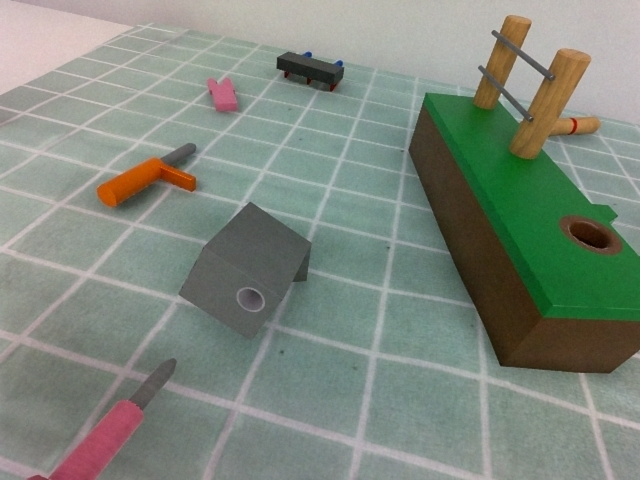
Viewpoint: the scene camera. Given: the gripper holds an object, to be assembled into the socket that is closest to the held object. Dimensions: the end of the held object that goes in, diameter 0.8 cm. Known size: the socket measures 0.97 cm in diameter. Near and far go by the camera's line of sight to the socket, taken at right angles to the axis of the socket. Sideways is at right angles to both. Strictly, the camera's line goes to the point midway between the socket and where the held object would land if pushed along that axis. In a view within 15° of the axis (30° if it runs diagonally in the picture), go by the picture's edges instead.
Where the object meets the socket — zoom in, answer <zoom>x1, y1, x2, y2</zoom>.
<zoom>50, 220, 310, 480</zoom>
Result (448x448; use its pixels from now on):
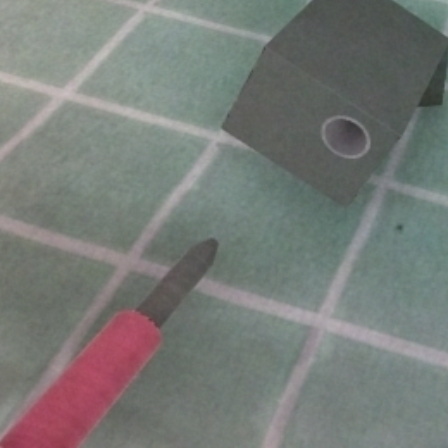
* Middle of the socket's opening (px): (345, 137)
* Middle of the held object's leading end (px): (214, 241)
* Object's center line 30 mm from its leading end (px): (84, 392)
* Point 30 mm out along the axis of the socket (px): (283, 236)
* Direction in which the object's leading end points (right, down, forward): [0.25, -0.40, 0.88]
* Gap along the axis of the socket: 0.0345 m
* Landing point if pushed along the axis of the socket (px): (299, 128)
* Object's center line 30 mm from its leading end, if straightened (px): (93, 401)
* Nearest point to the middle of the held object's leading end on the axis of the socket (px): (271, 254)
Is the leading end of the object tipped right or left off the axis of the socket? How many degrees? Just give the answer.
Right, 3°
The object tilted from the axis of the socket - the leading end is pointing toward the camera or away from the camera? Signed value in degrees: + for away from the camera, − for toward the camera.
+2
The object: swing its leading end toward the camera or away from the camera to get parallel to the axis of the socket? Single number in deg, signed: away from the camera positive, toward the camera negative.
-2
